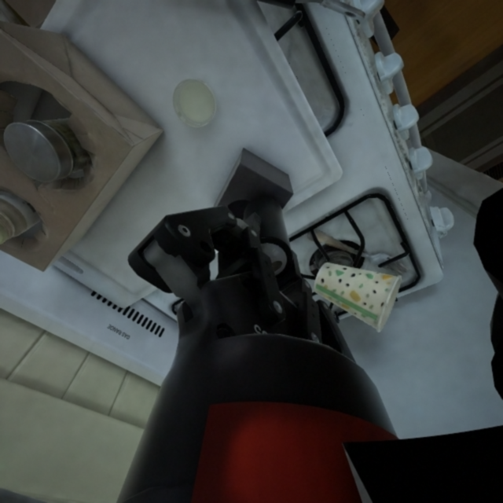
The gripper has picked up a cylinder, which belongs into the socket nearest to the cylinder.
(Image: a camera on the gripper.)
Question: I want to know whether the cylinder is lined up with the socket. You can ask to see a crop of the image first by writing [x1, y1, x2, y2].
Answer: [190, 150, 360, 320]
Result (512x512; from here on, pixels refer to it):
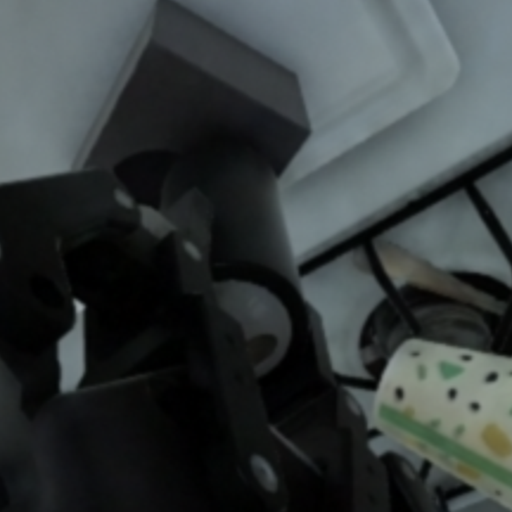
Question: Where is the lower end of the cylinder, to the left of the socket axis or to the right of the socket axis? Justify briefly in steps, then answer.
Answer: Leading end at [220, 198], socket at [159, 206]
Gap along the axis ≈ 7.4 mm
Pushed straight in, it lands at [220, 188]
Its miss has a component of 59.5 px to the right
Scale that way ≈ 2.78 px/mm
Offset = 59.5 / 2.78 = 21.4 mm
Answer: Right
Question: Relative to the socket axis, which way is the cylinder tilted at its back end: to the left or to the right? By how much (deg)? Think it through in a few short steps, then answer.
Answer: Leading end at [220, 198]
50 mm back along its center line: [222, 259]
If it were straight, that would be at [221, 281]
The difference has a component of 0.7 px to the left
At about 3.45 px/mm, that's 0.7 / 3.45 = 0.2 mm
Its back end leans asin(0.2 / 50) = 0° that way
Answer: 0°
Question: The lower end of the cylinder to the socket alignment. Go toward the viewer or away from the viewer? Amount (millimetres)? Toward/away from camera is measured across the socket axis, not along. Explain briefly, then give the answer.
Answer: Leading end at [220, 198], socket at [159, 206]
Gap along the axis ≈ 7.4 mm
Pushed straight in, it lands at [220, 188]
Its miss has a component of 21.0 px toward the viewer
Scale that way ≈ 2.47 px/mm
Offset = 21.0 / 2.47 = 8.5 mm
Answer: 8.5 mm away
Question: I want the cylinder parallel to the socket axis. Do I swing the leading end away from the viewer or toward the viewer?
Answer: Toward
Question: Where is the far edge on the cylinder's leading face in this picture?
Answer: [216, 252]
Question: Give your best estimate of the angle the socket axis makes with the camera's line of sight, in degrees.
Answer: 30
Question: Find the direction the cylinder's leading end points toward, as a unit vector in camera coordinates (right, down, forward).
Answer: [0.03, -0.48, 0.88]
